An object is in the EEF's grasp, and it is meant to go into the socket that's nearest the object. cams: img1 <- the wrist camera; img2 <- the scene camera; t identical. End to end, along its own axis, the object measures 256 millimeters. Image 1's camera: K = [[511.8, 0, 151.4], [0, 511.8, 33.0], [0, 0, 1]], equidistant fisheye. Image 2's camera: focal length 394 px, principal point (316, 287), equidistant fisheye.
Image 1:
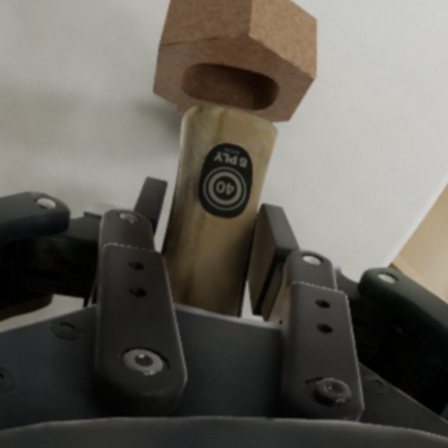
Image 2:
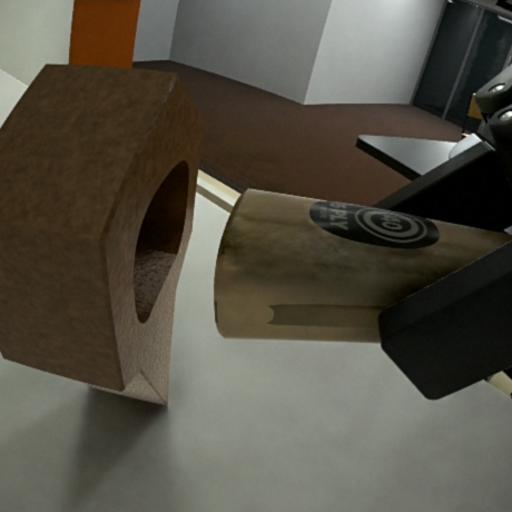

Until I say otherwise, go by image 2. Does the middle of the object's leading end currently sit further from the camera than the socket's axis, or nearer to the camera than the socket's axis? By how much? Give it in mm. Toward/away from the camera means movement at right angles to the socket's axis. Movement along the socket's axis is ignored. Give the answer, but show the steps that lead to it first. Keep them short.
Image 2: leading end at (229, 256), socket at (164, 233)
Image 1: leading end at (230, 127), socket at (229, 87)
Let g be the gap along the axis, d the offset away from image 2's camera, and s the offset downward in image 2
s ≈ 2.0 mm
In image 2 it looks 14.3 mm out along the axis: 0.97 g + 0.24 d = 14.3
In image 1 it looks 2.3 mm across the axis (right is positive): 0.75 d - 0.66 s = 2.3
Solving: g = 13.5 mm, d = 4.8 mm
=> further, 4.8 mm
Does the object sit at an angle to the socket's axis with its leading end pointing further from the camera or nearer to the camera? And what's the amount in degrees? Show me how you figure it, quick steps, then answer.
Leading end at (229, 256)
30 mm back along its center line: (372, 273)
If it were straight, that would be at (366, 283)
The difference has a component of 4.8 px nearer to the camera
At about 1.34 px/mm, that's 4.8 / 1.34 = 3.6 mm
Its rear end leans asin(3.6 / 30) = 7° that way, so its leading end points further from the camera
=> further, 7°
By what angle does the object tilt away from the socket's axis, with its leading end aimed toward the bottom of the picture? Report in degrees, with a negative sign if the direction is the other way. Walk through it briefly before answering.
Leading end at (229, 256)
30 mm back along its center line: (372, 273)
If it were straight, that would be at (366, 283)
The difference has a component of 10.2 px toward the top of the picture
At about 4.67 px/mm, that's 10.2 / 4.67 = 2.2 mm
Its rear end leans asin(2.2 / 30) = 4° that way, so its leading end points toward the bottom of the picture
=> +4
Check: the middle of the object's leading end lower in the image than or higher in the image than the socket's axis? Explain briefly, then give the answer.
Leading end at (229, 256), socket at (164, 233)
Gap along the axis ≈ 13.5 mm
Pushed straight in, it lands at (168, 244)
Its miss has a component of 9.9 px toward the bottom of the picture
Scale that way ≈ 4.89 px/mm
Offset = 9.9 / 4.89 = 2.0 mm
=> lower
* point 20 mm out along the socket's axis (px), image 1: (222, 136)
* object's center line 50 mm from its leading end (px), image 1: (202, 257)
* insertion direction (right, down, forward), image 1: [0.21, -0.77, 0.60]
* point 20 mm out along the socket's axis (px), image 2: (262, 252)
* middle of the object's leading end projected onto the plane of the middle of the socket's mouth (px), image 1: (234, 94)
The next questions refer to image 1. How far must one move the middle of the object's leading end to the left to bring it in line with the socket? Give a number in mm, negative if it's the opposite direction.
+2.3
